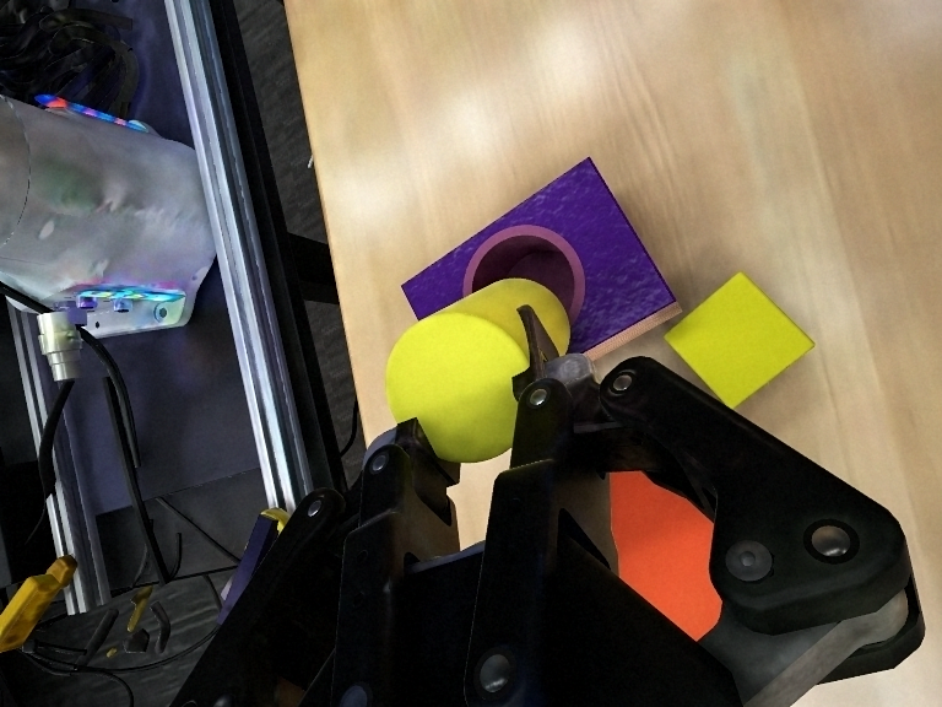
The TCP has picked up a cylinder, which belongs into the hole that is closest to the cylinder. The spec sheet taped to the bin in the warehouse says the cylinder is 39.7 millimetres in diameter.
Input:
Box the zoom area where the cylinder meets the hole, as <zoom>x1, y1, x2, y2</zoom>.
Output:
<zoom>300, 200, 590, 490</zoom>
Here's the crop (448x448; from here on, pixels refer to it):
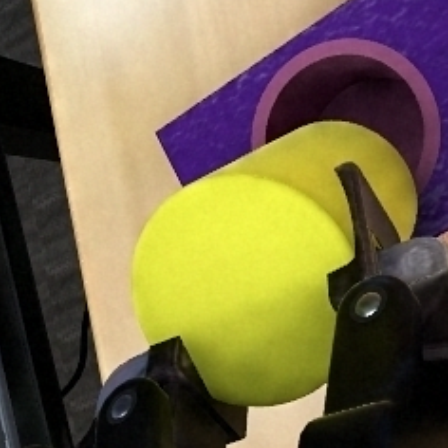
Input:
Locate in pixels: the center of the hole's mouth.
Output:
[342, 137]
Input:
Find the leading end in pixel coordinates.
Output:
[334, 202]
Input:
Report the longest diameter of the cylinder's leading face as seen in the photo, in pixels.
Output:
165
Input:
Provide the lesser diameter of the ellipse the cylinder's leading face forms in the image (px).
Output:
158
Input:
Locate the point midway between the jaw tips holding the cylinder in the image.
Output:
[282, 235]
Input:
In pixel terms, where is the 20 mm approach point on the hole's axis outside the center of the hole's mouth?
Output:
[315, 127]
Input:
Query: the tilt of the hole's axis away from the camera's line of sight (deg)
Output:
18
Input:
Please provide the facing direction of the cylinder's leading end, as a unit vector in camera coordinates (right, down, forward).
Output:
[0.27, -0.23, 0.93]
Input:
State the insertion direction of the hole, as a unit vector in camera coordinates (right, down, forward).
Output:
[0.38, 0.00, 0.93]
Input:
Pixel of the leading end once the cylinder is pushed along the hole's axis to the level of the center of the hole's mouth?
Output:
[342, 203]
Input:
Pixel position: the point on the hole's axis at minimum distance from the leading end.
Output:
[334, 134]
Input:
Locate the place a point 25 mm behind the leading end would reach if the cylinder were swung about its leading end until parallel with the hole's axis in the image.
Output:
[299, 198]
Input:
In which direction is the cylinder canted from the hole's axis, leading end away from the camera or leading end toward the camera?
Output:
Away
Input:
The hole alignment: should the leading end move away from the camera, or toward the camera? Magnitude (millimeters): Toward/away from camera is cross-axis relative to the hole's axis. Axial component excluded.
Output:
4 mm away
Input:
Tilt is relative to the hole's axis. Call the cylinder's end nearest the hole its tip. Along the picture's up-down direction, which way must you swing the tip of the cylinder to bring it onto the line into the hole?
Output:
Downward
